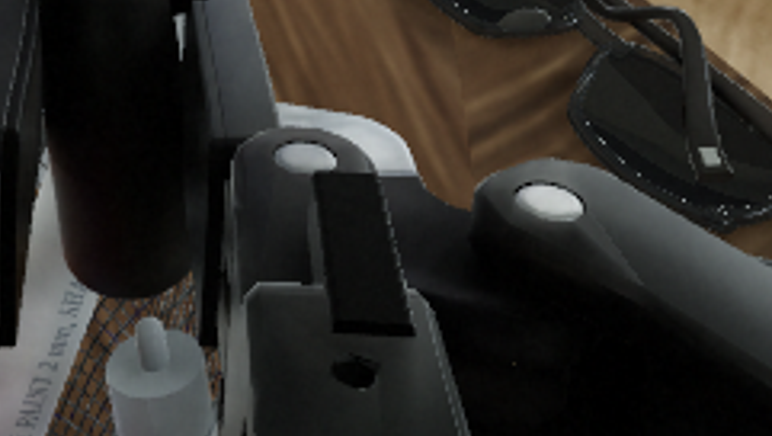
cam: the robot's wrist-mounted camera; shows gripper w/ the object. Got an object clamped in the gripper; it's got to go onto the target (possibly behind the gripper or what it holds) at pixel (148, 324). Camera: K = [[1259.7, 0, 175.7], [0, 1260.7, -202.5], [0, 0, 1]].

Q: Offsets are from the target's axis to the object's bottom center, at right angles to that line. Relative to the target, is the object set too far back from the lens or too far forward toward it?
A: Too far forward toward the lens, 2.1 mm.
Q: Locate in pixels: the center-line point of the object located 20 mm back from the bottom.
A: [119, 133]
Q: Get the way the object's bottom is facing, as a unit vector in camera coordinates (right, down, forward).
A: [0.06, 0.83, 0.55]
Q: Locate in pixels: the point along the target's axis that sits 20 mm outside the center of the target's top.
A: [133, 235]
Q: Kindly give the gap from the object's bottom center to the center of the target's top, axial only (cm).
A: 2.22
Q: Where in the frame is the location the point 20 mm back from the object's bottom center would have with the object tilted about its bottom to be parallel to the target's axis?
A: [116, 134]
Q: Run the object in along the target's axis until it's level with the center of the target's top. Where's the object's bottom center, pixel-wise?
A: [150, 337]
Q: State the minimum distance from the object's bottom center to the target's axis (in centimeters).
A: 0.21
